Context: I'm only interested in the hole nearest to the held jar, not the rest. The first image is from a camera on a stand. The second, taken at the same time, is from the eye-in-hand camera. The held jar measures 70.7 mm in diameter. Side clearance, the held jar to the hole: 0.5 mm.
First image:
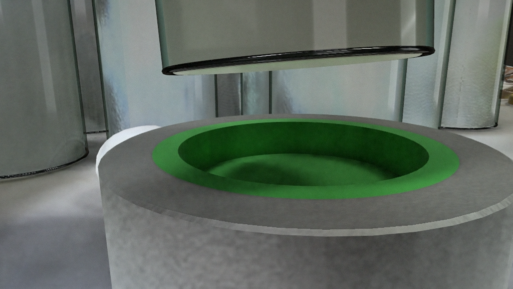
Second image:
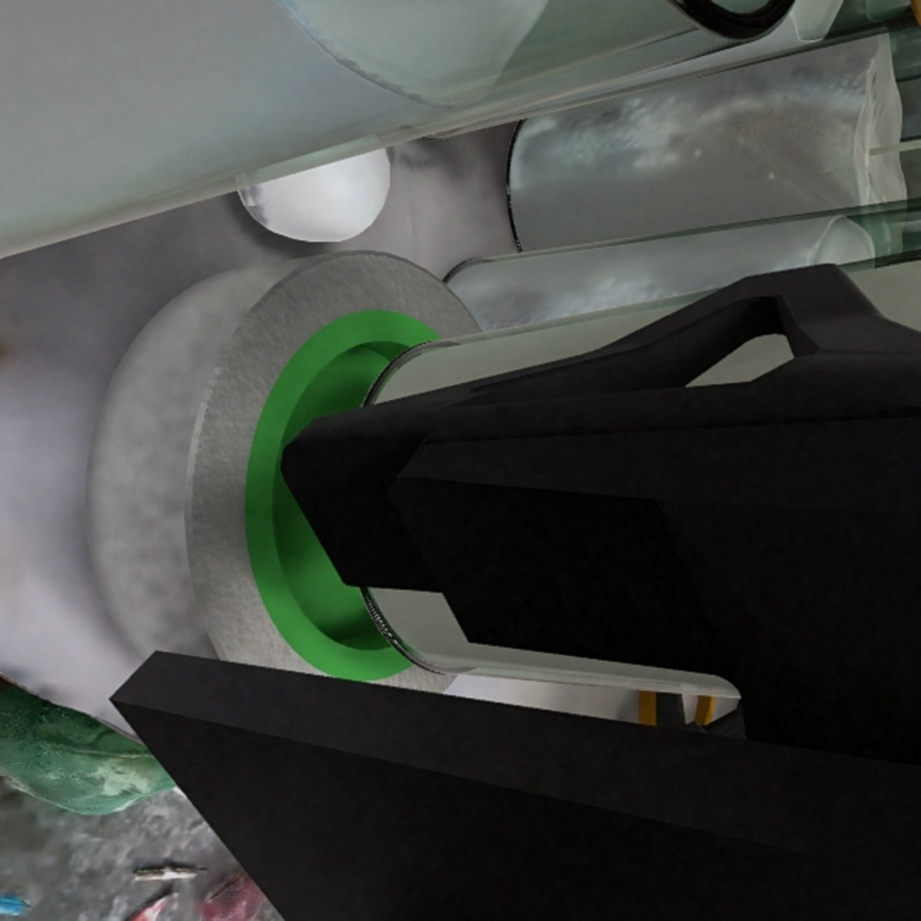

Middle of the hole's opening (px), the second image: [389, 495]
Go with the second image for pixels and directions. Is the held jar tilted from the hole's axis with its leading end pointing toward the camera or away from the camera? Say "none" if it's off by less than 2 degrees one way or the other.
none
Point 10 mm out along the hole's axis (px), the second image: [423, 497]
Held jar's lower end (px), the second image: [456, 505]
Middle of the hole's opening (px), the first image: [298, 143]
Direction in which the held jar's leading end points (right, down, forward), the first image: [0.07, 0.98, 0.17]
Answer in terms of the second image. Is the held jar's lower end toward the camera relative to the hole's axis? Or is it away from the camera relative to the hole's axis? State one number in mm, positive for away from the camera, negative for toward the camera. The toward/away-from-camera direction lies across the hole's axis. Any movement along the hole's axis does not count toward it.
-4.6
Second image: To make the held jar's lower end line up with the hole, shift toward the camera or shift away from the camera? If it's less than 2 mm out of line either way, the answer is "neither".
Away
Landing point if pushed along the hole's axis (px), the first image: [291, 147]
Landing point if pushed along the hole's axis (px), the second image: [376, 499]
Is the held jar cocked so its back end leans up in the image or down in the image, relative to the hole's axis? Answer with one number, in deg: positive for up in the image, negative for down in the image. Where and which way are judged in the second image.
6
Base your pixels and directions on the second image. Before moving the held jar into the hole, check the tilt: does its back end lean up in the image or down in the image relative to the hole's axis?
Up
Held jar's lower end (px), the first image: [293, 66]
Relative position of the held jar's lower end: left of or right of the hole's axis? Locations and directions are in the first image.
Left
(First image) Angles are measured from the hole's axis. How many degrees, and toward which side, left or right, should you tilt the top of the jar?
4 degrees, right
